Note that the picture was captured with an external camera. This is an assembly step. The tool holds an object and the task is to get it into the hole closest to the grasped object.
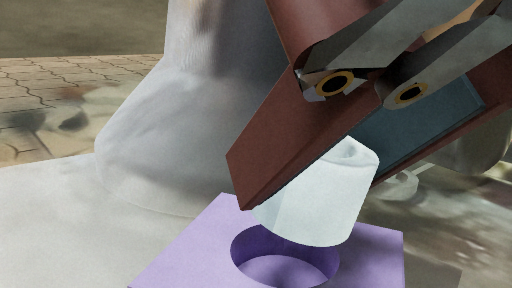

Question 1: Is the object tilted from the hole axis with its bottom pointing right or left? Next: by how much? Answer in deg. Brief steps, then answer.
Bottom at (298, 211)
10 mm back along its center line: (306, 187)
If it were straight, that would be at (301, 185)
The difference has a component of 5.6 px right
At about 2.91 px/mm, that's 5.6 / 2.91 = 1.9 mm
Its upper end leans asin(1.9 / 10) = 11° that way, so its bottom points left
Final answer: Left, 11°
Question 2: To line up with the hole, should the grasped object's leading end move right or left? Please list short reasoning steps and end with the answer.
Bottom at (298, 211), hole at (284, 251)
Gap along the axis ≈ 17.7 mm
Pushed straight in, it lands at (294, 253)
Its miss has a component of 10.0 px right
Scale that way ≈ 2.7 px/mm
Offset = 10.0 / 2.7 = 3.7 mm
Final answer: Left
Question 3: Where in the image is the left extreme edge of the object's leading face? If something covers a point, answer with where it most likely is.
(247, 196)
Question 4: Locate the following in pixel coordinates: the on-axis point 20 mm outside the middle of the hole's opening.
(289, 203)
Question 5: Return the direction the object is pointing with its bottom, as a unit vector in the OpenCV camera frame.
[-0.24, 0.90, 0.37]
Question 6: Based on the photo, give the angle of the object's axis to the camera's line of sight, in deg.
61°
